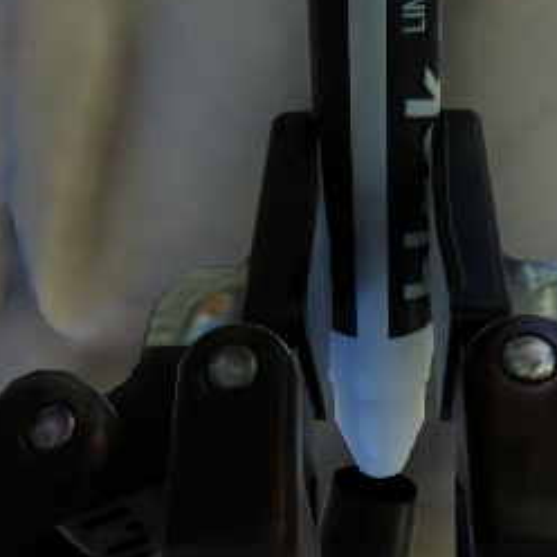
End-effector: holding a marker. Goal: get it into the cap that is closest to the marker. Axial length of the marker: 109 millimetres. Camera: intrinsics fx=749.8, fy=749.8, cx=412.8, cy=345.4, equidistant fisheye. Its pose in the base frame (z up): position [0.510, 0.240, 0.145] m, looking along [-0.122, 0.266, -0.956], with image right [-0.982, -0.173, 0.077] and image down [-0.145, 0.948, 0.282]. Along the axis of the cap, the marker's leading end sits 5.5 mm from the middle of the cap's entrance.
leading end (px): (381,462)
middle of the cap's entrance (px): (375,484)
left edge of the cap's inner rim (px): (334,476)
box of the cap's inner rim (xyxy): [334, 465, 416, 504]
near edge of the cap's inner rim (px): (371,502)
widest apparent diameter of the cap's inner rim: 83 px
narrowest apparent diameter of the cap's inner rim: 36 px
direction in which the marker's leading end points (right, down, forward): [-0.01, 0.87, 0.50]
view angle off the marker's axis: 51°
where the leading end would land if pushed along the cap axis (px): (375,491)
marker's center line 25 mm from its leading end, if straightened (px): (408,320)
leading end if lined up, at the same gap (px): (380,455)
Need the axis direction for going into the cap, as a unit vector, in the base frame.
[0.02, 1.00, 0.01]
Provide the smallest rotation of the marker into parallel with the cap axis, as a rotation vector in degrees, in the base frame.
[14, 0, -11]
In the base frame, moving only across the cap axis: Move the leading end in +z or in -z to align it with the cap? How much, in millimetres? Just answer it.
2.7 mm -z
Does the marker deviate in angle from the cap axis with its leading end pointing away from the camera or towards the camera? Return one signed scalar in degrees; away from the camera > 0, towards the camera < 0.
15
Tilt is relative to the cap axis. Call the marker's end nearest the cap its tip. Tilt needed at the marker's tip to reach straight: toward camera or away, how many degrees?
Toward, 15°
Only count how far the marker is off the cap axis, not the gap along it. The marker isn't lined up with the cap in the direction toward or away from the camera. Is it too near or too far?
Too near
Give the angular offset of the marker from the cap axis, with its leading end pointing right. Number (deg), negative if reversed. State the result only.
10
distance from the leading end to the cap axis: 2.7 mm
